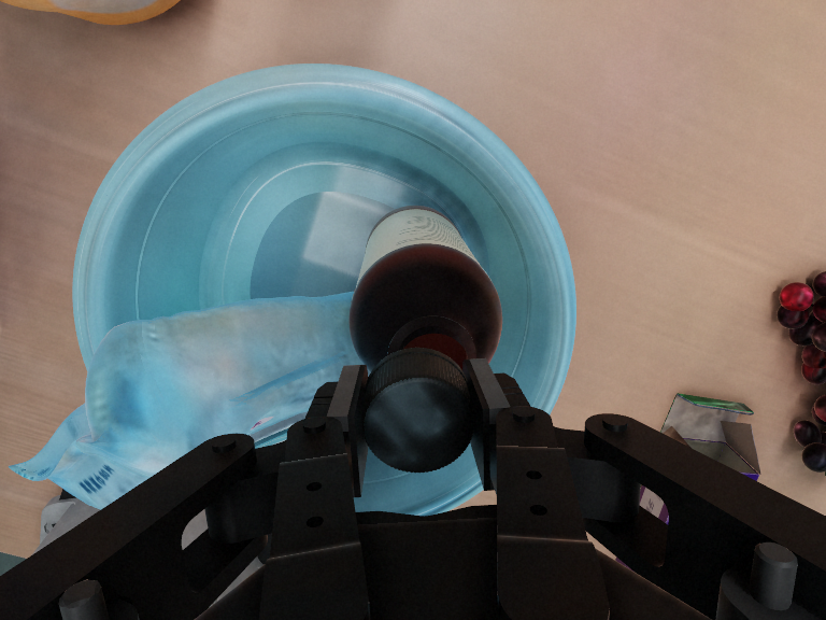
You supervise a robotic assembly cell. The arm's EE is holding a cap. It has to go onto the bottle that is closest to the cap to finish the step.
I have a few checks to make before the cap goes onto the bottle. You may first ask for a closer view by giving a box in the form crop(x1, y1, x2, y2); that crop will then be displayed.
crop(310, 240, 540, 470)
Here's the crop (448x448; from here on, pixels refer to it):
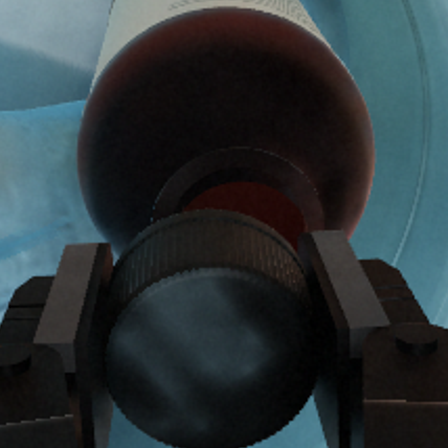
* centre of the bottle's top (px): (237, 230)
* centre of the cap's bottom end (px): (208, 301)
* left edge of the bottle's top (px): (150, 240)
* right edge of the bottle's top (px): (324, 220)
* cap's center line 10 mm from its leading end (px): (210, 336)
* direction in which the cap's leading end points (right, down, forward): [-0.02, -0.34, 0.94]
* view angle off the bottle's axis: 25 deg
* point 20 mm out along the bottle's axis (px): (245, 280)
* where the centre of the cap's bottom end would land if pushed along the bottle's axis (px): (201, 212)

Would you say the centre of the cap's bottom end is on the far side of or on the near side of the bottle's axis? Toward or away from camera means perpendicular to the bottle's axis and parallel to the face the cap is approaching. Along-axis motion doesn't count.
near side

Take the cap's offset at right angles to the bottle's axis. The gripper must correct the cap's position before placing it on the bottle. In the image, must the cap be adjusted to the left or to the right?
To the right

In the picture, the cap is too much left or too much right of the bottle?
Too much left
